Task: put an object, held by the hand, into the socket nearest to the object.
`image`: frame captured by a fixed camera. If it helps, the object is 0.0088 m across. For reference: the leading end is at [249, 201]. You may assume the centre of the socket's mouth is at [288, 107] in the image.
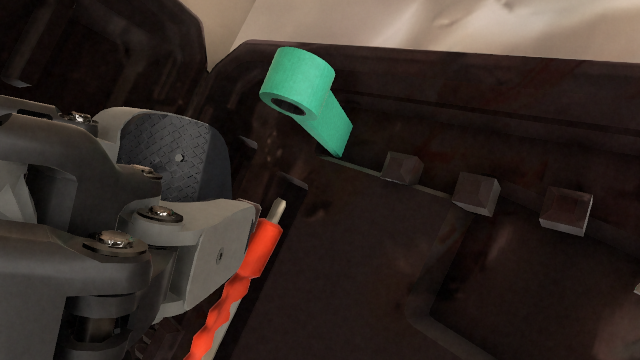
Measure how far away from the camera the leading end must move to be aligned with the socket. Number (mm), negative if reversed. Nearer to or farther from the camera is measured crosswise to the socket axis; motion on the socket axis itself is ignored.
-2.6
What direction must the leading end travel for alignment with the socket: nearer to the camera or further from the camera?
Nearer
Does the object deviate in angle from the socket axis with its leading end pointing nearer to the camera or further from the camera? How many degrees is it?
Nearer, 5°
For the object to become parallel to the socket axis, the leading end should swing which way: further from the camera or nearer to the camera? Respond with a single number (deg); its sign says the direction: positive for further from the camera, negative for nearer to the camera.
+5
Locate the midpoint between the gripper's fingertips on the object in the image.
[247, 229]
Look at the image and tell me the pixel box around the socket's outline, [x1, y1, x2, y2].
[272, 99, 304, 114]
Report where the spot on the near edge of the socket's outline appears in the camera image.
[290, 102]
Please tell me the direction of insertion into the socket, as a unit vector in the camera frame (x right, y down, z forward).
[0.36, -0.92, 0.13]
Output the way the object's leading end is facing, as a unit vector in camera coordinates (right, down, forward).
[0.30, -0.95, 0.04]
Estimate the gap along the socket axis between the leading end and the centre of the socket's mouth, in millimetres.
33.6 mm
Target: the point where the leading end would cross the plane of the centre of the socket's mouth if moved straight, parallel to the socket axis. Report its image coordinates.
[287, 108]
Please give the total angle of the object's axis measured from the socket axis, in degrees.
6°
